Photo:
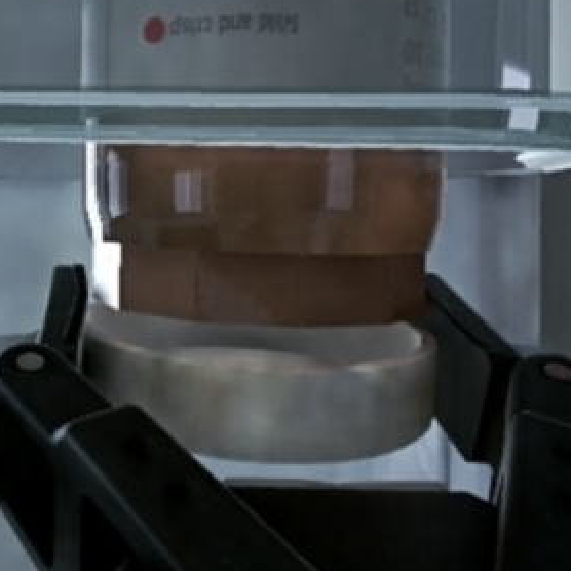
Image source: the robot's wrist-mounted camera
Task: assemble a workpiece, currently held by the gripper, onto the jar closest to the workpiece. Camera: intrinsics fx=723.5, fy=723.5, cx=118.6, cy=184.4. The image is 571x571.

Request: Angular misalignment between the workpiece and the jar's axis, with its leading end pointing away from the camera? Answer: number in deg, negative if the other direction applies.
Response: -3
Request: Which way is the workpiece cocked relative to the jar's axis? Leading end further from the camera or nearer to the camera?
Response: Nearer
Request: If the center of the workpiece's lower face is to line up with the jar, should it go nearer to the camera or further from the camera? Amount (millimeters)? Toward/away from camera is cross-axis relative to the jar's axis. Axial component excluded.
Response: Hard to tell from this view: probably between 8 mm nearer and 7 mm further. I'd look again from closer, or from another side.
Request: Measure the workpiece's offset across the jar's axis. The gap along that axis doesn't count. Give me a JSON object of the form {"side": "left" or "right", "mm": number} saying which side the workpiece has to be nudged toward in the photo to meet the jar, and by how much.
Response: {"side": "right", "mm": 1}
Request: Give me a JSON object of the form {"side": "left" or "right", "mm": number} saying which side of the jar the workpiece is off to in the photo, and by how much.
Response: {"side": "left", "mm": 1}
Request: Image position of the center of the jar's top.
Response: (252, 300)
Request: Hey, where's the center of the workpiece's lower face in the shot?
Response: (247, 320)
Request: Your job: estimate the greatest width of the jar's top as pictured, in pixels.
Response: 326 px
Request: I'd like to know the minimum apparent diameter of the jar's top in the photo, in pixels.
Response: 41 px
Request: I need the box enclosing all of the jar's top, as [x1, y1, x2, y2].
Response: [96, 283, 421, 327]
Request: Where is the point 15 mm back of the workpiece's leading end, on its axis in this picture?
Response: (244, 390)
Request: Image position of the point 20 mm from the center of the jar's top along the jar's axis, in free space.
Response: (250, 396)
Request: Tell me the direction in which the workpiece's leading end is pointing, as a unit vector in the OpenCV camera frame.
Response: [0.03, -1.00, -0.03]
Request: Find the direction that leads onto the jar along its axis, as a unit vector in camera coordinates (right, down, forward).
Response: [0.02, -1.00, 0.03]
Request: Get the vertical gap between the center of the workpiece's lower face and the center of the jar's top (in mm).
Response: 4 mm
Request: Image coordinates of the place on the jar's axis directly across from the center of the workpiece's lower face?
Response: (251, 320)
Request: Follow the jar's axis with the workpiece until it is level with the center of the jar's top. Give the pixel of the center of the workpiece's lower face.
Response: (247, 300)
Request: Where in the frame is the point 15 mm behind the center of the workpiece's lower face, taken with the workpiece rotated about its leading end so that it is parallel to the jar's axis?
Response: (246, 391)
